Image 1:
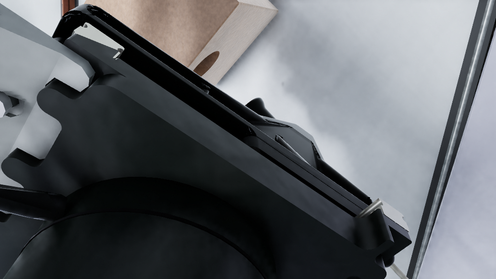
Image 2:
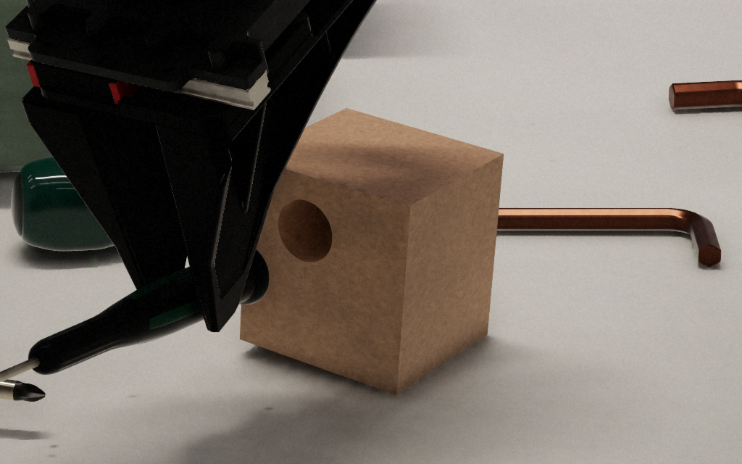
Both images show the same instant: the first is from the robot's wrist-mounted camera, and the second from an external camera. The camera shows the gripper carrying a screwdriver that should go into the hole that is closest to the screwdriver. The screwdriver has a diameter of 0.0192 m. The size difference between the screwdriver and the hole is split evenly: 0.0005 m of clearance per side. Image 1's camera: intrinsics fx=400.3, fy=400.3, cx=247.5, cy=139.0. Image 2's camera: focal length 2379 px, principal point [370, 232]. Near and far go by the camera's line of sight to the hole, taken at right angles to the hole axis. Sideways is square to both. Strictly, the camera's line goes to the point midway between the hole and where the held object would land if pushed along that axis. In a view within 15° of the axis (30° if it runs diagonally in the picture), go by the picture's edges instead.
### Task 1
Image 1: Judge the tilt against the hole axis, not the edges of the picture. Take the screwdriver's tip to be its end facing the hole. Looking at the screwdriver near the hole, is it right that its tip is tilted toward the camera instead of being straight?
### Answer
No

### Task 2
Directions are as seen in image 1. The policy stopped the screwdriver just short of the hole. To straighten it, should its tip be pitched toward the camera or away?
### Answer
Its tip should be pitched toward the camera.

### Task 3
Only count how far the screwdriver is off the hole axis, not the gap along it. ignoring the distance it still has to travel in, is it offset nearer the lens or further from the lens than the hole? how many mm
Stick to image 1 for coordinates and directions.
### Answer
further from the lens, 5.6 mm
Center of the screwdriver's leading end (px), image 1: [244, 109]
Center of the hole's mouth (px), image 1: [204, 66]
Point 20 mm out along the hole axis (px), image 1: [233, 96]
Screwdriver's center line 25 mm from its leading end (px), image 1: [279, 146]
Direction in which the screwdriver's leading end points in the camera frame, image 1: [-0.68, -0.72, 0.13]
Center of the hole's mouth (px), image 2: [304, 231]
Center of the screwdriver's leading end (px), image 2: [246, 271]
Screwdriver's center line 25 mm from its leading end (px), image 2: [197, 292]
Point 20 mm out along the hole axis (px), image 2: [267, 251]
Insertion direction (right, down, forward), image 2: [0.55, -0.30, 0.78]
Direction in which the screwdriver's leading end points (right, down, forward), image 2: [0.53, -0.23, 0.81]
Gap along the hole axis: 27.3 mm
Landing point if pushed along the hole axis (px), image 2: [297, 243]
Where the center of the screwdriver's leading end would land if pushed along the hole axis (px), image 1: [205, 69]
